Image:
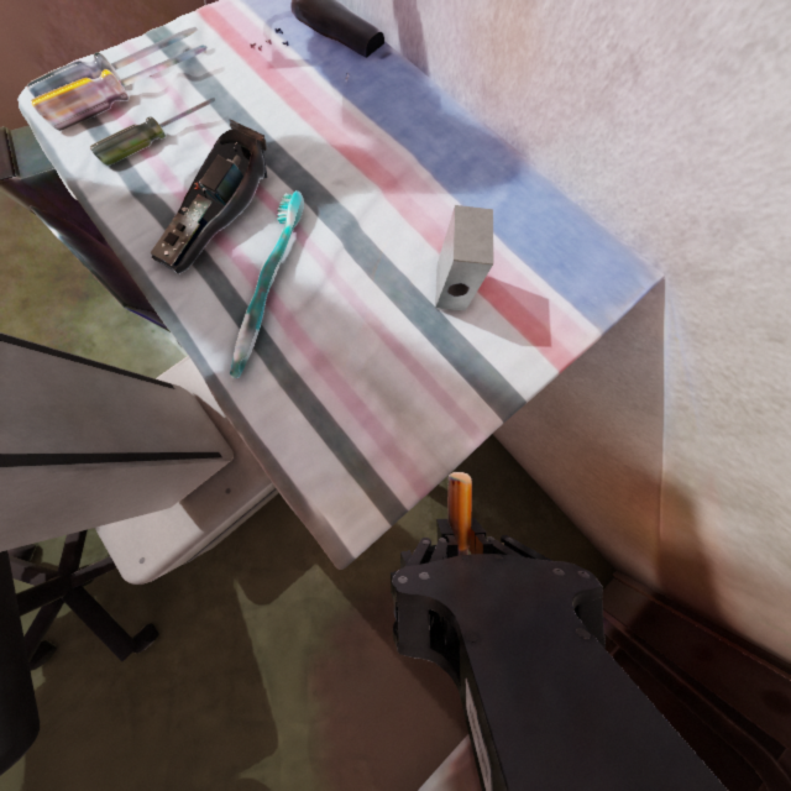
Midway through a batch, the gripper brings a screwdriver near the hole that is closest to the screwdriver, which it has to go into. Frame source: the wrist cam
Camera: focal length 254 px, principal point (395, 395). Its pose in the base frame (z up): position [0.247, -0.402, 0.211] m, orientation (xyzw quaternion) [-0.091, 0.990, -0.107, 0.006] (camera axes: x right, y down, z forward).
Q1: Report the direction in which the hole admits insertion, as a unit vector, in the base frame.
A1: [0.11, -0.99, 0.00]
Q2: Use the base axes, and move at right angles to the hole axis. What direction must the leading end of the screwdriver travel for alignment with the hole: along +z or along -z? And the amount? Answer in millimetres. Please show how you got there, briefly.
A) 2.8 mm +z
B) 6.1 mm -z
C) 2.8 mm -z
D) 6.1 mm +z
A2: Move right ≈ -3.5 mm, along [-0.97, -0.11, 0.24]
Move farther from the camera ≈ 2.0 mm, along [-0.24, -0.03, -0.97]
z: -3.5 × 0.24 + 2.0 × -0.97 = -2.8 mm
=> C
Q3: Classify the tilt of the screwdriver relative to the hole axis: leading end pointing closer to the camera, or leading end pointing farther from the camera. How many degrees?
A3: 15° closer
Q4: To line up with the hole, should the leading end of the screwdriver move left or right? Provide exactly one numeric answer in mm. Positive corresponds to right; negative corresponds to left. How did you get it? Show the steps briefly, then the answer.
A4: Leading end at (459, 473), hole at (458, 290)
Gap along the axis ≈ 138.2 mm
Pushed straight in, it lands at (462, 288)
Its miss has a component of 4.6 px right
Scale that way ≈ 1.33 px/mm
Offset = 4.6 / 1.33 = 3.5 mm
=> -3.5
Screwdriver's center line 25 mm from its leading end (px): (459, 510)
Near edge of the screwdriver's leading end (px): (459, 477)
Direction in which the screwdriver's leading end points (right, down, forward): [-0.01, -1.00, -0.04]
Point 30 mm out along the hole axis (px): (457, 325)
